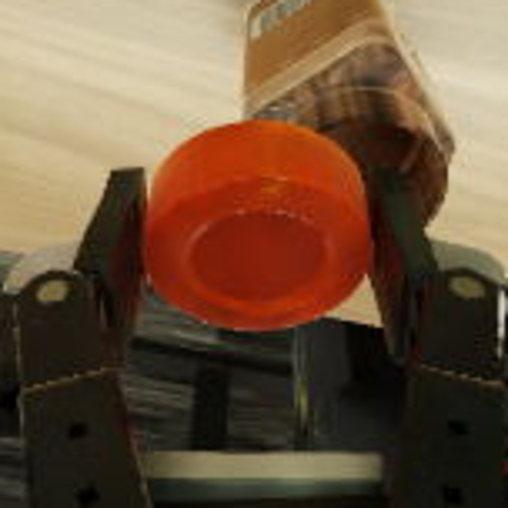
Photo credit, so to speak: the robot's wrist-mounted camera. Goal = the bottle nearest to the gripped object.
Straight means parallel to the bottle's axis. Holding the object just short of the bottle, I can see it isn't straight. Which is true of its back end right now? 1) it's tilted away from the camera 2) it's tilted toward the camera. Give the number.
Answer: 1

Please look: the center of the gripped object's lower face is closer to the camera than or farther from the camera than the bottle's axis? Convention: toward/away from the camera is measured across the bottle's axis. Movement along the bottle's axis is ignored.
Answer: closer

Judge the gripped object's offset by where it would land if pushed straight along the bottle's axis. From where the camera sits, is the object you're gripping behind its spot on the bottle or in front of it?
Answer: In front
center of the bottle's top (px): (362, 189)
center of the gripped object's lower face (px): (256, 205)
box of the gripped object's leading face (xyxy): [149, 119, 363, 275]
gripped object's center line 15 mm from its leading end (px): (258, 259)
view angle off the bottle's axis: 35°
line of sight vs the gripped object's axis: 44°
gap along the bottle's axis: 8.4 mm
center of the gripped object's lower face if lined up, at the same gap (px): (367, 212)
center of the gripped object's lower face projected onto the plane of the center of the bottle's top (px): (257, 182)
